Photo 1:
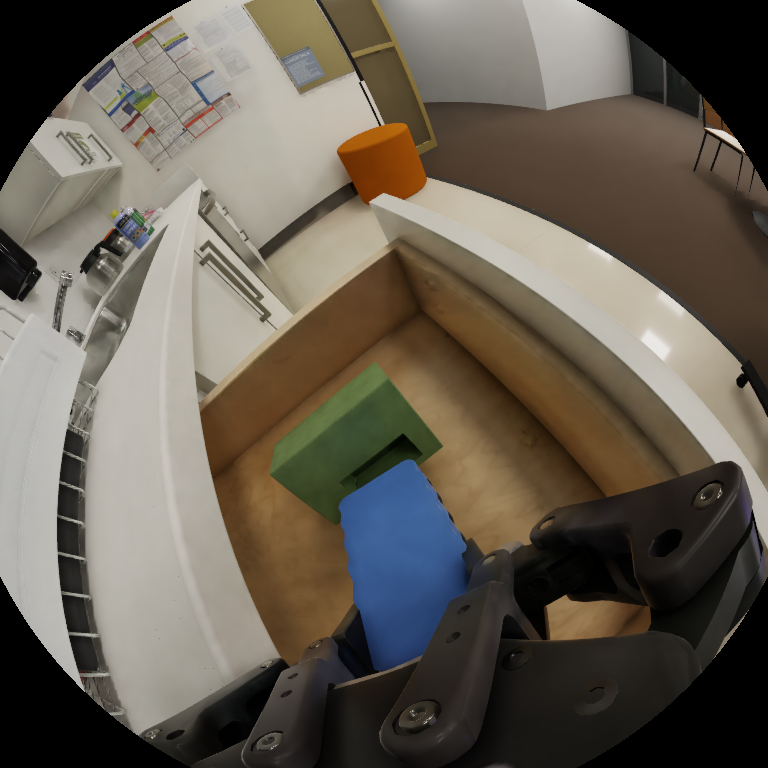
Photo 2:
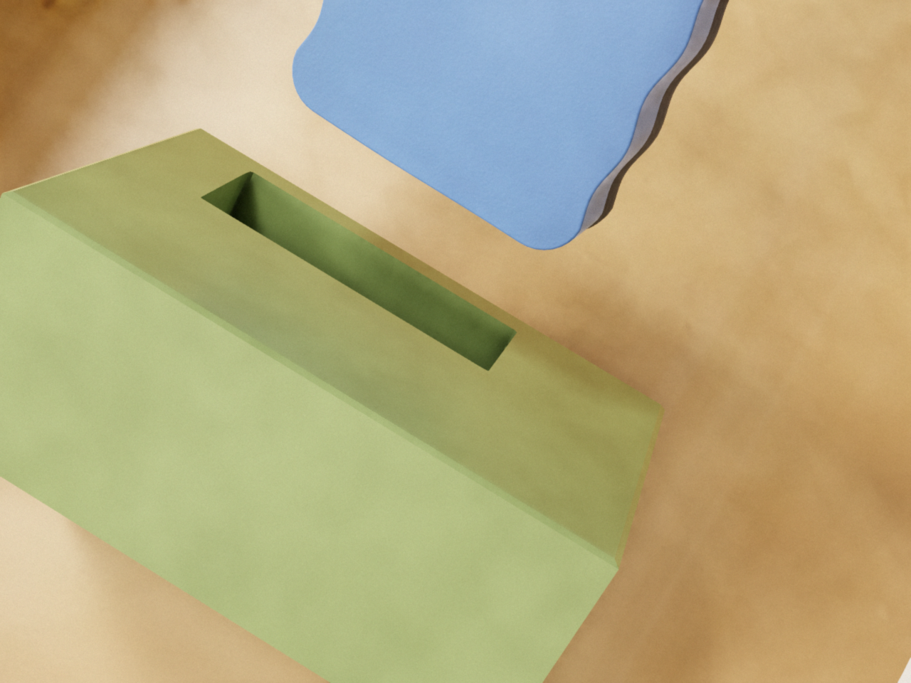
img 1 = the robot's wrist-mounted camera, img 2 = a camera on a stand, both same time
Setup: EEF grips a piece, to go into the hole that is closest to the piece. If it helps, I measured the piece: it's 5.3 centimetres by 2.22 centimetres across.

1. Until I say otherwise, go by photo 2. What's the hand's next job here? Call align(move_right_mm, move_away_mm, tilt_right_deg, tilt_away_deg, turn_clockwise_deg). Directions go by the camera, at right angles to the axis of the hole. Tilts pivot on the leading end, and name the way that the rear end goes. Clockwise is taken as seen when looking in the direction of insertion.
align(-3.0, 1.9, 0, 2, -6)
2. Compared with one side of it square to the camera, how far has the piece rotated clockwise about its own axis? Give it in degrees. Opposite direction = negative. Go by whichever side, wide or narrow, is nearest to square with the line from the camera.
14
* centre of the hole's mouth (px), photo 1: (381, 468)
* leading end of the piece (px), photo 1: (383, 489)
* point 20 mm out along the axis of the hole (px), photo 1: (388, 487)
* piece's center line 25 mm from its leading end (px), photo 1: (393, 517)
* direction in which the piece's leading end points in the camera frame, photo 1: [-0.21, -0.29, 0.93]
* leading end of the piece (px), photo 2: (436, 168)
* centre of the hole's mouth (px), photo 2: (363, 265)
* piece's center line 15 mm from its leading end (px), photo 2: (480, 86)
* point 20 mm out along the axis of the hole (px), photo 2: (417, 162)
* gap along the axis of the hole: 21 mm
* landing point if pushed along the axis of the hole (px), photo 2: (377, 278)
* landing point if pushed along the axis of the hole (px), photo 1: (376, 470)
